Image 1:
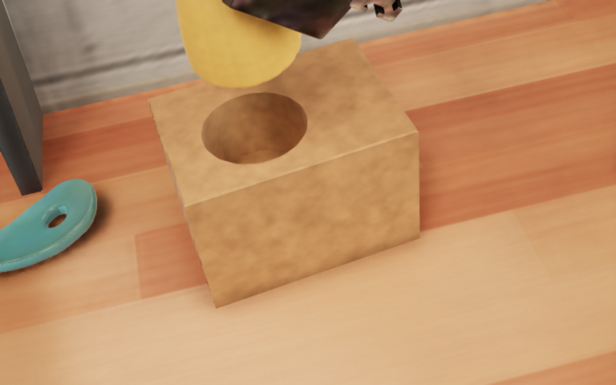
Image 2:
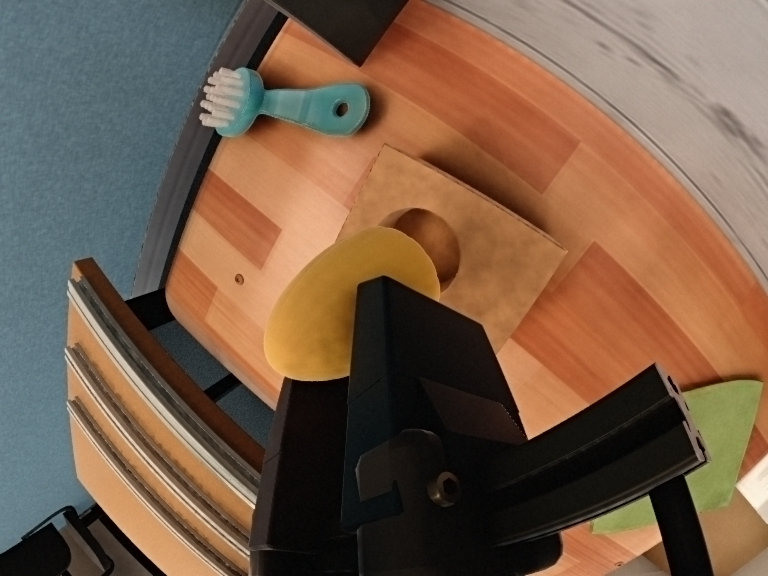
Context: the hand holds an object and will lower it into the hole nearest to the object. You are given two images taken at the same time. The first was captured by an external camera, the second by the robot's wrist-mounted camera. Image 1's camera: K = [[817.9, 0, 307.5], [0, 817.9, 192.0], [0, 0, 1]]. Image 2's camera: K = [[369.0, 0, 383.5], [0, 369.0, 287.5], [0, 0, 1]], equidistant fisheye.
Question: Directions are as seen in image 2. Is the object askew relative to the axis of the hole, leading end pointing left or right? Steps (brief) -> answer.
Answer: Leading end at (384, 285)
30 mm back along its center line: (315, 331)
If it were straight, that would be at (336, 320)
The difference has a component of 23.8 px left
At about 4.44 px/mm, that's 23.8 / 4.44 = 5.4 mm
Its tail end leans asin(5.4 / 30) = 10° that way, so its leading end points right
Answer: right

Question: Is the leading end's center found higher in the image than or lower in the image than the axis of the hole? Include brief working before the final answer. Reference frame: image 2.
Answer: Leading end at (384, 285), hole at (413, 255)
Gap along the axis ≈ 32.3 mm
Pushed straight in, it lands at (412, 264)
Its miss has a component of 9.0 px toward the bottom of the picture
Scale that way ≈ 2.8 px/mm
Offset = 9.0 / 2.8 = 3.2 mm
Answer: lower

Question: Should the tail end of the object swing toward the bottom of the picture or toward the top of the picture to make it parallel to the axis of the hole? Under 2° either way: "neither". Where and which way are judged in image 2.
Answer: up
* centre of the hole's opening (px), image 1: (254, 126)
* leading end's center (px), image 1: (244, 44)
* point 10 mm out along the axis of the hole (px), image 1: (249, 101)
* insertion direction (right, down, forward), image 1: [0.11, 0.69, 0.71]
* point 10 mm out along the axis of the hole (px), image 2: (405, 259)
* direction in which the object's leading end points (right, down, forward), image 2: [0.47, -0.32, 0.82]
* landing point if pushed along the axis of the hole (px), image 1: (261, 130)
